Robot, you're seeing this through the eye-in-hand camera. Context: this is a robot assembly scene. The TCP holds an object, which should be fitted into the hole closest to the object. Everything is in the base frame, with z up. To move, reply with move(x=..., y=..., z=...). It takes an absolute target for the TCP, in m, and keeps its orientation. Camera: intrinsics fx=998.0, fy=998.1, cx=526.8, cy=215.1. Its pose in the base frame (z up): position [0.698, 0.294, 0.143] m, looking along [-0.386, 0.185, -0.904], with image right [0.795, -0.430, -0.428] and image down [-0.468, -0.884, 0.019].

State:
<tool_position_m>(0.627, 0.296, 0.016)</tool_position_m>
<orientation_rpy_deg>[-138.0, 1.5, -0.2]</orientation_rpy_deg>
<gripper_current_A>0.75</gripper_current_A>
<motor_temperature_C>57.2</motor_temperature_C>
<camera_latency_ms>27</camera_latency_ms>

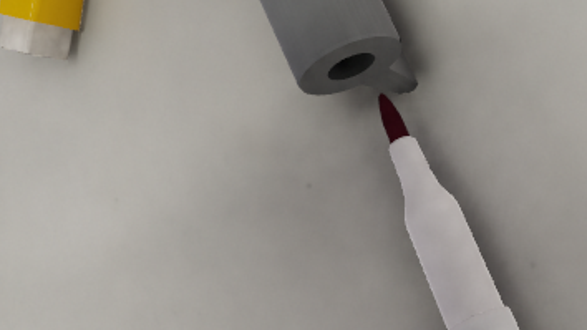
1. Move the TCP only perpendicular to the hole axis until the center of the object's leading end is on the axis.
move(x=0.625, y=0.296, z=0.018)

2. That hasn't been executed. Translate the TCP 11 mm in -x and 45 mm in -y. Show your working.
Now at (0.627, 0.296, 0.016)
Move by (-0.011, -0.045, 0.000)
x: 0.627 - 0.011 = 0.616
y: 0.296 - 0.045 = 0.251
z: 0.016 + 0.000 = 0.016
Answer: move(x=0.616, y=0.251, z=0.016)
